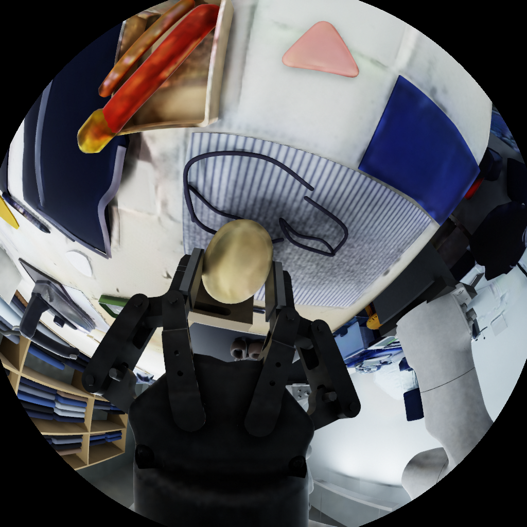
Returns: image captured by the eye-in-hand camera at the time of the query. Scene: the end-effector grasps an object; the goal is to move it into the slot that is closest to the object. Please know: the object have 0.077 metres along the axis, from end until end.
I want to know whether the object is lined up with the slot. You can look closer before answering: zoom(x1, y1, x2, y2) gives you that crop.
zoom(120, 170, 280, 330)
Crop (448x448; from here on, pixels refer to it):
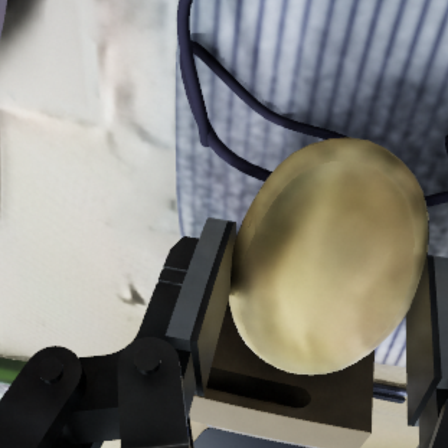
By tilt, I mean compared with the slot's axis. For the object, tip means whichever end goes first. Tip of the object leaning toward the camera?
Yes
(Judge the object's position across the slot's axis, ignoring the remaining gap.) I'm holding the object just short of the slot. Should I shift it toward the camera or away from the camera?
I should shift it toward the camera.
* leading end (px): (291, 369)
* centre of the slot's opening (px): (250, 387)
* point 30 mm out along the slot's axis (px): (264, 335)
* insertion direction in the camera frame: [-0.35, 0.64, 0.68]
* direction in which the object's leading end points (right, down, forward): [-0.34, 0.74, 0.58]
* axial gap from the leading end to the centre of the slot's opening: 10.2 mm
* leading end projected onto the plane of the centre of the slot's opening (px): (285, 385)
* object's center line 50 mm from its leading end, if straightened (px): (335, 262)
